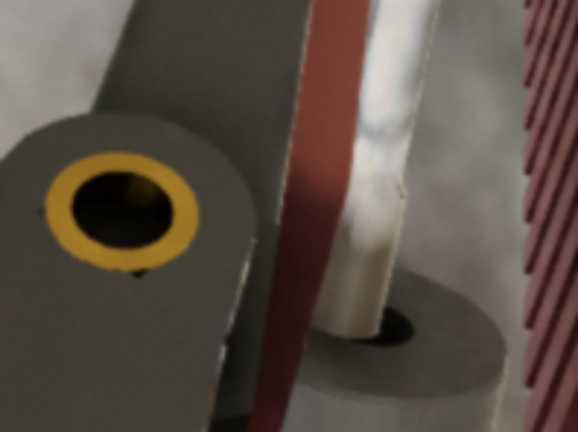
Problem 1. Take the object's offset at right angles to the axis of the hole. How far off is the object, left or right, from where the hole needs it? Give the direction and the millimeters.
2.1 mm left
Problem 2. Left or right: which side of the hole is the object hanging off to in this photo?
left
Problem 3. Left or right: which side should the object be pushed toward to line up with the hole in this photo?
right
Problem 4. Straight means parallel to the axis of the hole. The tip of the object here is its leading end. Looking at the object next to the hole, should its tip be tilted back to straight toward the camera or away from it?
Its tip should be tilted back away from the camera.
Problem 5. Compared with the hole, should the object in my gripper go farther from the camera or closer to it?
It should go farther from the camera.
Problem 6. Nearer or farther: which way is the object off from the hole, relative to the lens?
Nearer
